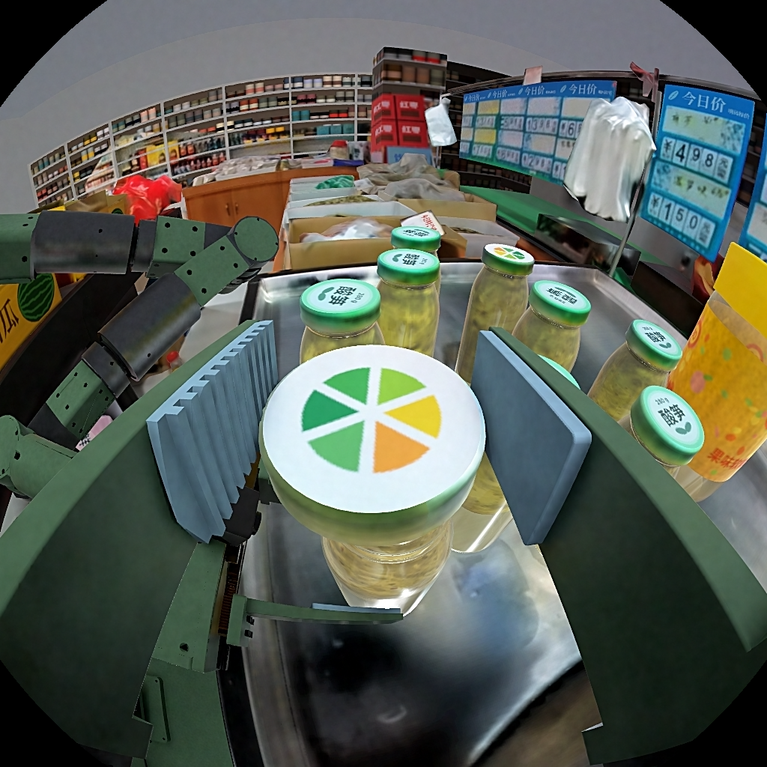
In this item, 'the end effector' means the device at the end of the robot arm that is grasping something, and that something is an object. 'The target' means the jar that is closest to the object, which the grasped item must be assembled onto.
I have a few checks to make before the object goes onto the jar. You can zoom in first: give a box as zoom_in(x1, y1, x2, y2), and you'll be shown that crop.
zoom_in(210, 260, 590, 640)
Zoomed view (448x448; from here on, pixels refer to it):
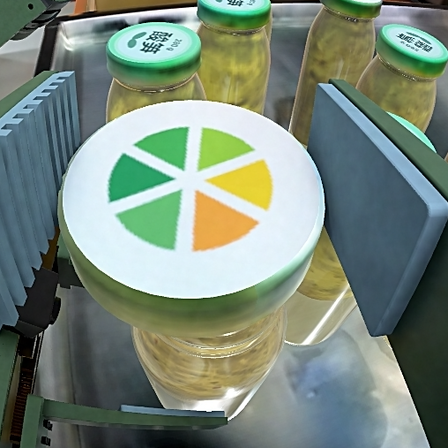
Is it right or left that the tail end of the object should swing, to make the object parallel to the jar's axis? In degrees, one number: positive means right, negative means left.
1
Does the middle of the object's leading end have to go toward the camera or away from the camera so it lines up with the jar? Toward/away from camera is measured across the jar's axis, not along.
away
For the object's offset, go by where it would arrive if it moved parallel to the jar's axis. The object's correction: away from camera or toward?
Away from the camera.
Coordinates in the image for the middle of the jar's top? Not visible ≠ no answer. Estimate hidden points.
[213, 266]
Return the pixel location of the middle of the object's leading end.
[191, 219]
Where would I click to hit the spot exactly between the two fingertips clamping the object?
[192, 128]
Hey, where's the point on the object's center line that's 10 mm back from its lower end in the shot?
[190, 188]
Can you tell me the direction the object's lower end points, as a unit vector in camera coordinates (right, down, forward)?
[-0.01, 0.73, 0.68]
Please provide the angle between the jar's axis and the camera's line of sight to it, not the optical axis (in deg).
29 deg
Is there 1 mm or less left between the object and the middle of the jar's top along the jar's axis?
no
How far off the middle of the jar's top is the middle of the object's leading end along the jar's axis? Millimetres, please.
34.1 mm
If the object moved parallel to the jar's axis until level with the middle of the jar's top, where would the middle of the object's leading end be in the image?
[191, 290]
